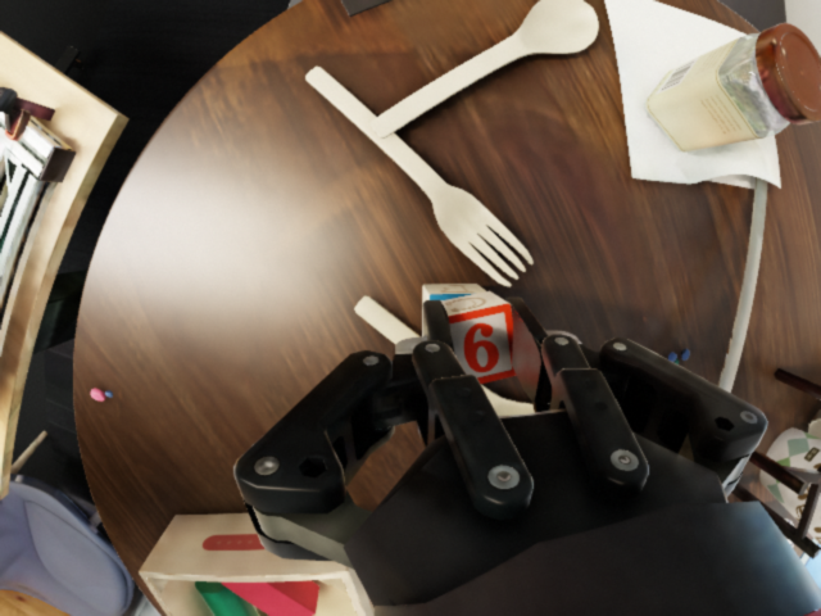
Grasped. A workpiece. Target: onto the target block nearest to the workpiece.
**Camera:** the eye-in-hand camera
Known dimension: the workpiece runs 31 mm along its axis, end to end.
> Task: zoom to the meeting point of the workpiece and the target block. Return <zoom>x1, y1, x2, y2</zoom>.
<zoom>410, 250, 540, 380</zoom>
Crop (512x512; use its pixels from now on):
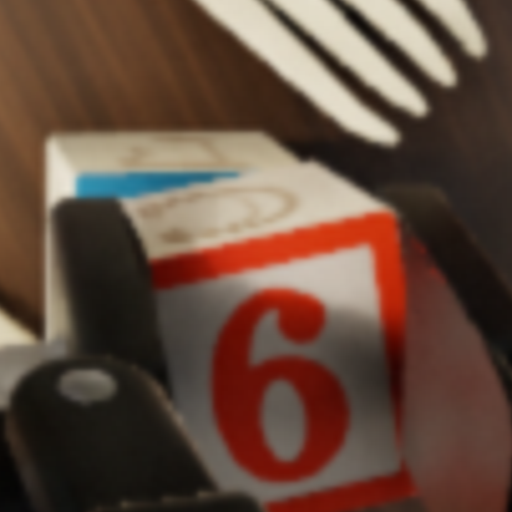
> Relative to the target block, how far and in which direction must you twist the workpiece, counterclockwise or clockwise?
Twist it 11° clockwise.
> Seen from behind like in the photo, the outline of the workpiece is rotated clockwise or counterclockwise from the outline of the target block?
counterclockwise
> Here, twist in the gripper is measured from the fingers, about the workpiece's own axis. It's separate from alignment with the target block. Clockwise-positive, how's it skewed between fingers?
-10°
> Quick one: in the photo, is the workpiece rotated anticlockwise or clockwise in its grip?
It's rotated anticlockwise in its grip.
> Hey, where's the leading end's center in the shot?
(215, 310)
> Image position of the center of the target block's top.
(195, 292)
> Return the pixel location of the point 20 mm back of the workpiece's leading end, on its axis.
(248, 359)
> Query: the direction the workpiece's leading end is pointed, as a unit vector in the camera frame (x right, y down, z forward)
[-0.05, -0.20, 0.98]
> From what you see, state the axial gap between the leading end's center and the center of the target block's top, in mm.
4.5
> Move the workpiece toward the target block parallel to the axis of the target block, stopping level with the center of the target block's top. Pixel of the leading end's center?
(208, 300)
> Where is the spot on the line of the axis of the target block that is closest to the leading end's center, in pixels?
(202, 301)
